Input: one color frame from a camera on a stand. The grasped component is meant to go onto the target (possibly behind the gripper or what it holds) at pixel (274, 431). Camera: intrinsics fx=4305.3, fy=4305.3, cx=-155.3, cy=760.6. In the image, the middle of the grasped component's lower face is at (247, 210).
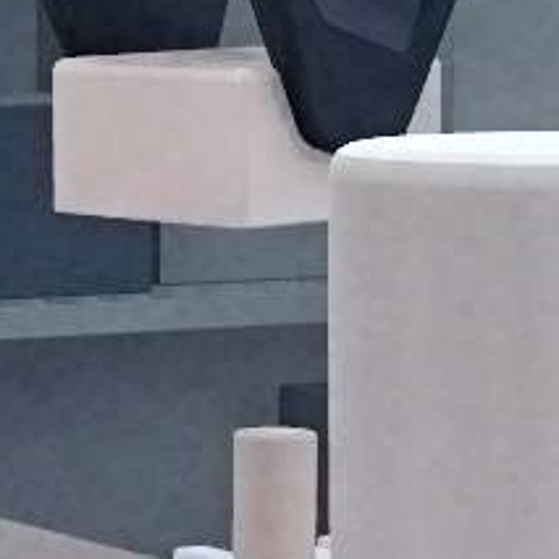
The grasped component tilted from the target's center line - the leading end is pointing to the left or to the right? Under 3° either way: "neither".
neither

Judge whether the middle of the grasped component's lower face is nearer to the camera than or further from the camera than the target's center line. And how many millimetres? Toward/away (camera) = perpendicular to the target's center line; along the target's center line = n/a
Unclear from this view: probably between 6.0 mm nearer and 5.0 mm further. I'd look again from closer, or from another side.

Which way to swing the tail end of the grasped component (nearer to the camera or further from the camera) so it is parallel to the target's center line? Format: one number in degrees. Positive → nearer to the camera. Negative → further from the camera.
-1

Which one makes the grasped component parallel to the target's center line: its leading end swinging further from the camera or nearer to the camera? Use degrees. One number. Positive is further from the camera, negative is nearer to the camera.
-1

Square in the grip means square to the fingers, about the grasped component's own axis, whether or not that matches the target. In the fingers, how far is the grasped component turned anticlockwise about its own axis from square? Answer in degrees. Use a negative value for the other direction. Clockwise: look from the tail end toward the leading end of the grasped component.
+1

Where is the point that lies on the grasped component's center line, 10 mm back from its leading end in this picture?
(247, 113)

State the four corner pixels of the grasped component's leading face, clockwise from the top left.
(47, 211), (252, 192), (449, 209), (241, 229)

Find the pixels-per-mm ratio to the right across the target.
9.6

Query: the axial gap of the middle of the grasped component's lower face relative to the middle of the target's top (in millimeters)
23.1

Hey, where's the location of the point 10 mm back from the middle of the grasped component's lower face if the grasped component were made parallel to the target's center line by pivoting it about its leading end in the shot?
(248, 113)

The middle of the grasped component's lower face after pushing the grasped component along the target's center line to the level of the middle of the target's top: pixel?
(244, 432)
